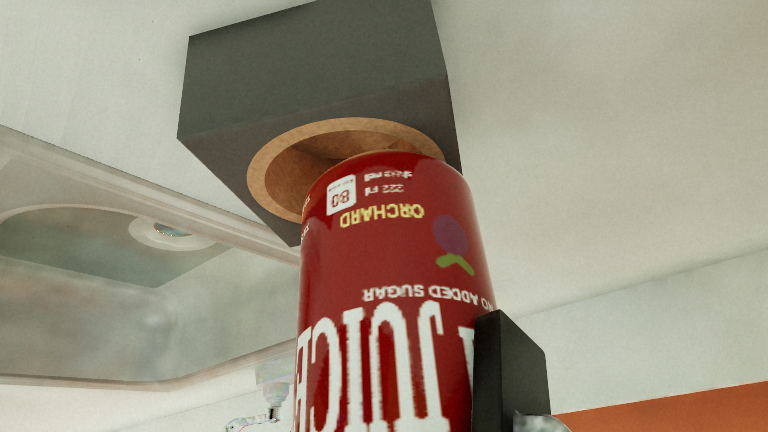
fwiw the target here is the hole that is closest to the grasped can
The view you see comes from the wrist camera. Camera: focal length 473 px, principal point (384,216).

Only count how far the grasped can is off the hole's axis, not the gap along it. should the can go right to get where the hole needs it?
no
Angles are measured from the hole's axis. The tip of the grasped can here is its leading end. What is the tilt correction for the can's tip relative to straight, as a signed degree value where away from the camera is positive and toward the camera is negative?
-8°
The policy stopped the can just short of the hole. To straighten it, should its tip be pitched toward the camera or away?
Its tip should be pitched toward the camera.
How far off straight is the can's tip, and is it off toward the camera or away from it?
8°, away from the camera
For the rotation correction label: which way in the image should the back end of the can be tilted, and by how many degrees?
Right, 2°
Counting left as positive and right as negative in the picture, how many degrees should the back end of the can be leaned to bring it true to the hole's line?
-2°
